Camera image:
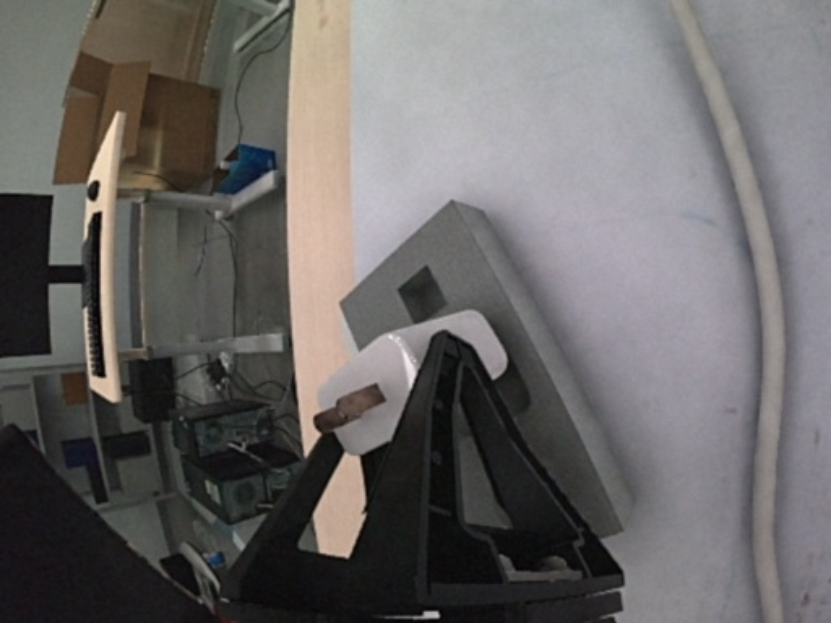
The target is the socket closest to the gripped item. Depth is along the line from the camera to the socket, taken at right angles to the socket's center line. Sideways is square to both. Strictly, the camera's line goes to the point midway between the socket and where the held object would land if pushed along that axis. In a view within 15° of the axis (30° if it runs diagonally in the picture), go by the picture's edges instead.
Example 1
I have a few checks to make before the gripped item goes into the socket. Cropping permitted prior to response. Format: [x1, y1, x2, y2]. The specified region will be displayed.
[260, 140, 660, 540]
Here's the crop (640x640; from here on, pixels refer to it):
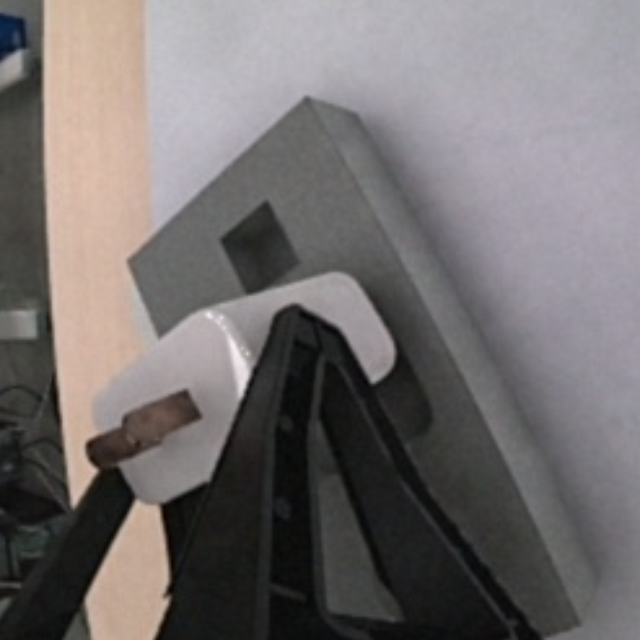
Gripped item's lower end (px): [307, 356]
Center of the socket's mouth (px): [339, 415]
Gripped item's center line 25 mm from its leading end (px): [247, 384]
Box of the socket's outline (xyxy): [251, 320, 442, 496]
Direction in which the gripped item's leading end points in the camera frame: [0.59, -0.14, 0.80]
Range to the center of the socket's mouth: 16.9 cm
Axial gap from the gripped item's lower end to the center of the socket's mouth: 5.8 mm
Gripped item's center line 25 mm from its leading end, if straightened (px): [242, 372]
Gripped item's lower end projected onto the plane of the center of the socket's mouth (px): [319, 353]
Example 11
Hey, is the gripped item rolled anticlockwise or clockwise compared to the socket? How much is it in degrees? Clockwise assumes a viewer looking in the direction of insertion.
1 degree anticlockwise
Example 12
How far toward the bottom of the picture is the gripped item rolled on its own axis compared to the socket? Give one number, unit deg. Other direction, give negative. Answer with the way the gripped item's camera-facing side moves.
-1
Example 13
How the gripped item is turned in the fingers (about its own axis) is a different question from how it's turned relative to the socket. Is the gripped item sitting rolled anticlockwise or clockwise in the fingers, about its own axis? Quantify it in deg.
0 degrees
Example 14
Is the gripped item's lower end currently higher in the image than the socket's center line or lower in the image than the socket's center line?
Higher
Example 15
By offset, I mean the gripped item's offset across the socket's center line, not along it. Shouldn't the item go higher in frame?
No
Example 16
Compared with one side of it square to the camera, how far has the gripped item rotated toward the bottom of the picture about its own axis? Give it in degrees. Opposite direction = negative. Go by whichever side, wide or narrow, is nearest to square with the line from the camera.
-6
